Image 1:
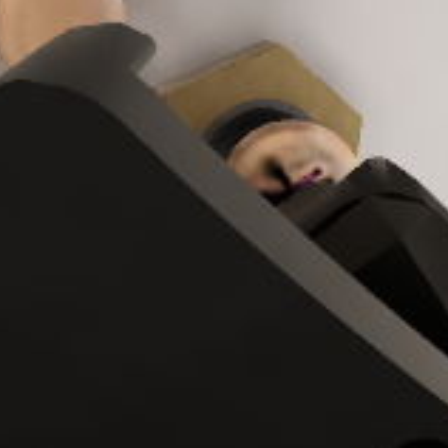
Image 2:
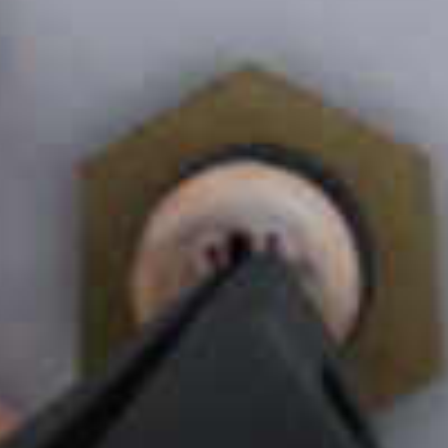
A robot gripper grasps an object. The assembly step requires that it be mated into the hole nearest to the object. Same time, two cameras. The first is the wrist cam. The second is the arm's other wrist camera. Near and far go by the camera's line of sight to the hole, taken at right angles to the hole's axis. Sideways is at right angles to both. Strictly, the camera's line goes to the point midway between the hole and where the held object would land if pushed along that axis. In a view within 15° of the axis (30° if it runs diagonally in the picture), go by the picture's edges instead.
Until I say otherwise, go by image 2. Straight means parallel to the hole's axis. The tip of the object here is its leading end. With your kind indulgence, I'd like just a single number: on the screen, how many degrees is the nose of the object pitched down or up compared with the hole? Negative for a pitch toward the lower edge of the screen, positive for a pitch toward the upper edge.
+16°
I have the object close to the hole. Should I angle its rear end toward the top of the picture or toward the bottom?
Top
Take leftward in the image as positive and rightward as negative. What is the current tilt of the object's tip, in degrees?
-6°
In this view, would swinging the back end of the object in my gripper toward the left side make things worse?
Yes
